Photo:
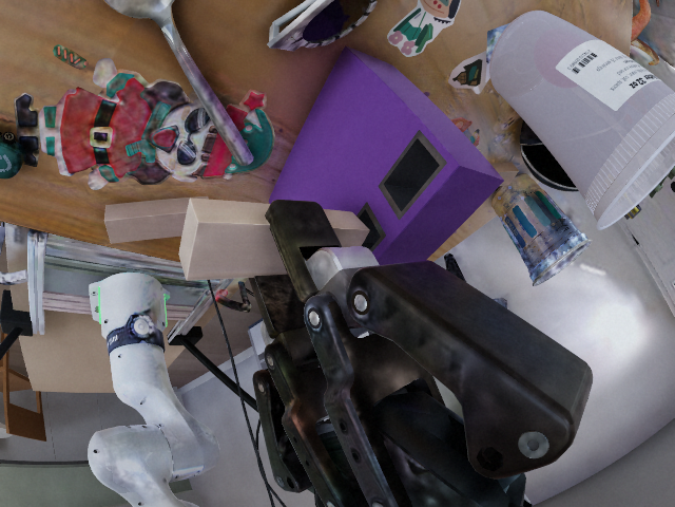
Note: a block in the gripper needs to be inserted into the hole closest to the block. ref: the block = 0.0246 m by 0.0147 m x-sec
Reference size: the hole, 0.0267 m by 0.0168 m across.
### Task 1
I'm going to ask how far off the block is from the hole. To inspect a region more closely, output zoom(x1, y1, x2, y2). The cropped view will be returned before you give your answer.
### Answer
zoom(170, 20, 510, 360)
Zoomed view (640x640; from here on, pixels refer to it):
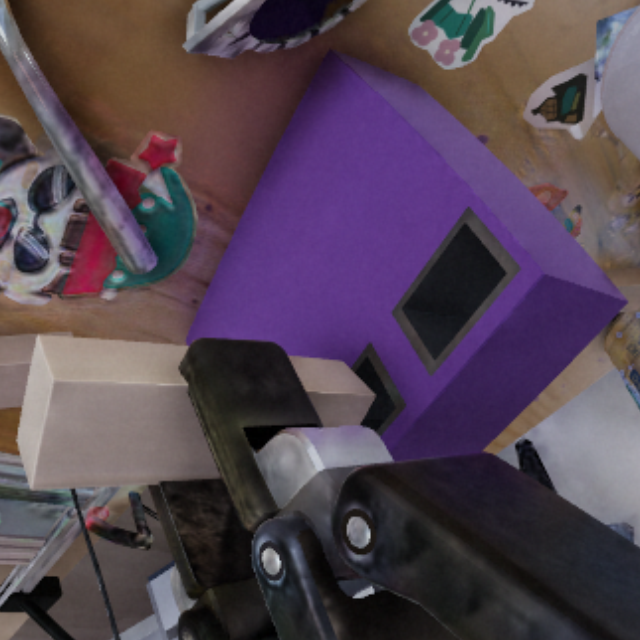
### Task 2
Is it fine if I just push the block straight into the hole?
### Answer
No. Tilt the block's rear end 6 deg away from the camera, pivoting on its leading end. Turn it 14 deg clockwise, as seen from its rear end. Shift the block 1 mm up in the image and 2 mm away from the camera. Then slide it straight in.
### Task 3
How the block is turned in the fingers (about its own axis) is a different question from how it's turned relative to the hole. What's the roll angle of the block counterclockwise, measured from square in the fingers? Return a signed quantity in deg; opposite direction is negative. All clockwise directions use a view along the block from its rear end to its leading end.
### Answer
15
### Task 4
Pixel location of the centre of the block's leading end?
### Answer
(337, 418)
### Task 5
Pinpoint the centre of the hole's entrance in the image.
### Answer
(354, 414)
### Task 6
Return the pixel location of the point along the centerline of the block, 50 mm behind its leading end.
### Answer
(153, 414)
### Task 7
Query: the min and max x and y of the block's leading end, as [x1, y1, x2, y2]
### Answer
[302, 360, 377, 475]
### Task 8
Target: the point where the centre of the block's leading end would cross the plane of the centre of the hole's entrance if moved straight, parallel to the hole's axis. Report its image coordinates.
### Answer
(359, 417)
